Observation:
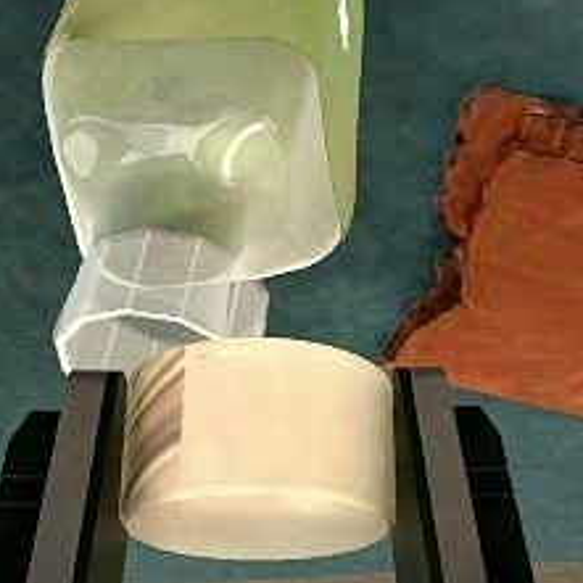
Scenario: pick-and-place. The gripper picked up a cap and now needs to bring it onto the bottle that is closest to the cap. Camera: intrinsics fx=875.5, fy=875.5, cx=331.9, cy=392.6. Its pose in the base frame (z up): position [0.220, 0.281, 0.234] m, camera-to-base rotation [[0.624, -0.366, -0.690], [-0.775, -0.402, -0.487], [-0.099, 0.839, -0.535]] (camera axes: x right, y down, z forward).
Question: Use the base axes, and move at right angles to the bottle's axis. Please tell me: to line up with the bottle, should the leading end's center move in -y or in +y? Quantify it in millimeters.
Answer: 8.3 mm +y
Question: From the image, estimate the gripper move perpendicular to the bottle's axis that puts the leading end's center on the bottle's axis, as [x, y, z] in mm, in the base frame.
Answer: [-20.8, 8.3, 0.0]
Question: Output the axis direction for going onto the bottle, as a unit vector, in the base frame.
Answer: [0.00, 0.00, -1.00]
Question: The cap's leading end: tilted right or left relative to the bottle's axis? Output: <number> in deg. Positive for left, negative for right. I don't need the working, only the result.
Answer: 8
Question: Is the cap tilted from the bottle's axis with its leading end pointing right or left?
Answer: Left
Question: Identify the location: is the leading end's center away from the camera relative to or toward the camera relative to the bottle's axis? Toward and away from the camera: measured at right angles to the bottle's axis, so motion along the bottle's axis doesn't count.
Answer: Toward
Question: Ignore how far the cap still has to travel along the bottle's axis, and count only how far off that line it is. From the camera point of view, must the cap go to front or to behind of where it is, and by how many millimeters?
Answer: To behind, 15.2 mm
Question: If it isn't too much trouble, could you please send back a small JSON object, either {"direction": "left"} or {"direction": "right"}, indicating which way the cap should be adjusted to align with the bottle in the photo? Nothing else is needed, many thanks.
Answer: {"direction": "left"}
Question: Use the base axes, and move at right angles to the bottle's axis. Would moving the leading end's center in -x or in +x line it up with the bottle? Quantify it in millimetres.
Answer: 20.8 mm -x
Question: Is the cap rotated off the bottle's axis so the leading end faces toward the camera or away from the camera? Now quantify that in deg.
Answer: 8° toward
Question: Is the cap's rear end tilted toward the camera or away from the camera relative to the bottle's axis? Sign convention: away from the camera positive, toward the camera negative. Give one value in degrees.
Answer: 8
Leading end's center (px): (261, 397)
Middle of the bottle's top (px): (157, 371)
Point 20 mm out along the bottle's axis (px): (130, 480)
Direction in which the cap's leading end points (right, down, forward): [-0.01, -0.92, 0.40]
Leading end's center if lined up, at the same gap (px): (144, 424)
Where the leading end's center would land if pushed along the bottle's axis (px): (271, 341)
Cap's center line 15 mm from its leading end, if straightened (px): (246, 489)
